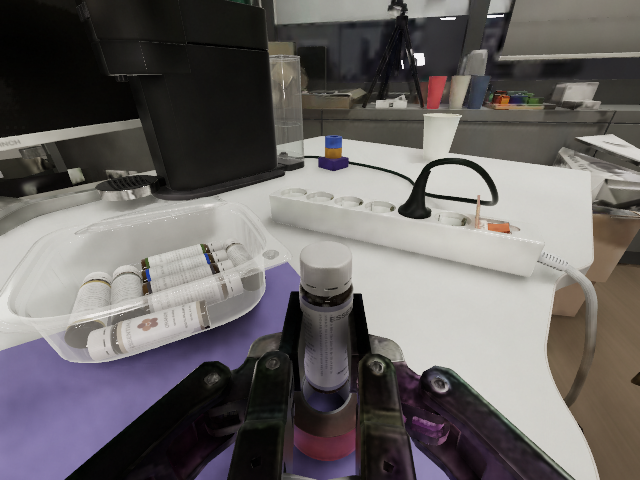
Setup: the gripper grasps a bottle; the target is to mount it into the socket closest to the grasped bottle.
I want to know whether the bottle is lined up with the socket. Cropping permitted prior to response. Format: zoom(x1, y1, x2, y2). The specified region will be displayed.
zoom(200, 250, 430, 480)
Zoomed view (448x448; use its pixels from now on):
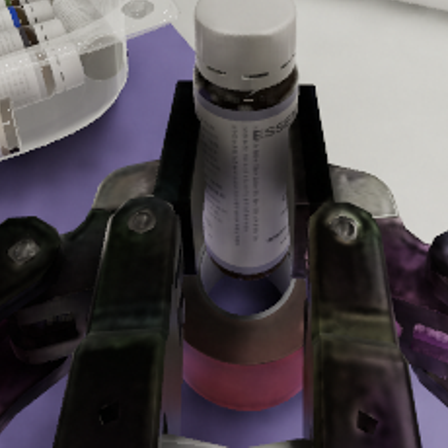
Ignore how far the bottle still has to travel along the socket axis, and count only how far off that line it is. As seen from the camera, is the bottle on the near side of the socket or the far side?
near
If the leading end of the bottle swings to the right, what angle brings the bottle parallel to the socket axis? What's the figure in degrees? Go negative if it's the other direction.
-1
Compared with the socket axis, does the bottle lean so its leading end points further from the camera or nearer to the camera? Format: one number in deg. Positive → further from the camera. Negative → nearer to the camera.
0
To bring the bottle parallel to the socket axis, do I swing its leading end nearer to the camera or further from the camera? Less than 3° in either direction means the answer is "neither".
neither
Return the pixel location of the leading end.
(247, 241)
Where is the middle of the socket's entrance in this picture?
(246, 267)
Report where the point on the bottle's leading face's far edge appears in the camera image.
(247, 205)
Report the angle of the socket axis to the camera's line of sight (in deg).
32°
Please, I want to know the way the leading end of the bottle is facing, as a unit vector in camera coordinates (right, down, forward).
[0.02, 0.87, 0.49]
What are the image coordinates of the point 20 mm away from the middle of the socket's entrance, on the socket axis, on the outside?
(246, 223)
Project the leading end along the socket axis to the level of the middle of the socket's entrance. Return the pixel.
(247, 272)
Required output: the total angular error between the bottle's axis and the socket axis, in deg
1°
